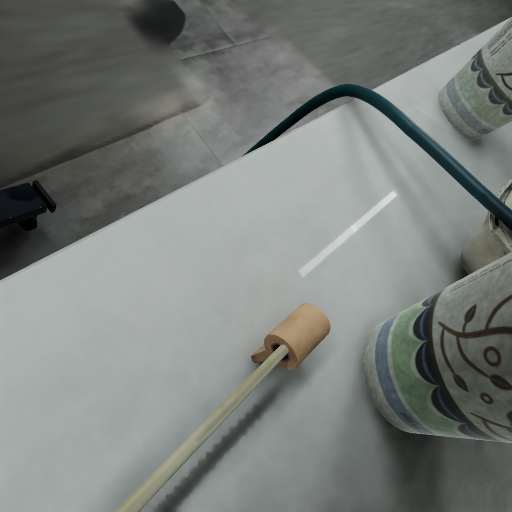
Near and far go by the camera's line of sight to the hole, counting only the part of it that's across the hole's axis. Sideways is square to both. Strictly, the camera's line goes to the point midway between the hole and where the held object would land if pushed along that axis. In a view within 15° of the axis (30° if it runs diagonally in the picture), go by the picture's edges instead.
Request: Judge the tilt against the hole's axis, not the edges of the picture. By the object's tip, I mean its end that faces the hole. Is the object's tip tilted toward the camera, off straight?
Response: Yes.

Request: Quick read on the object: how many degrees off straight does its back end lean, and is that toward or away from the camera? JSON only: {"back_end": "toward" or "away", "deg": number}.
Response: {"back_end": "away", "deg": 4.0}

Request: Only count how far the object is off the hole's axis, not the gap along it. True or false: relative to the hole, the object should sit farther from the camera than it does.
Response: True

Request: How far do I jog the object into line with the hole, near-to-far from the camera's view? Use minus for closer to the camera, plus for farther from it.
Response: +7 mm

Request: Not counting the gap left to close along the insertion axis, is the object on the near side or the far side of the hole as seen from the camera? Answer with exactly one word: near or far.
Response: near
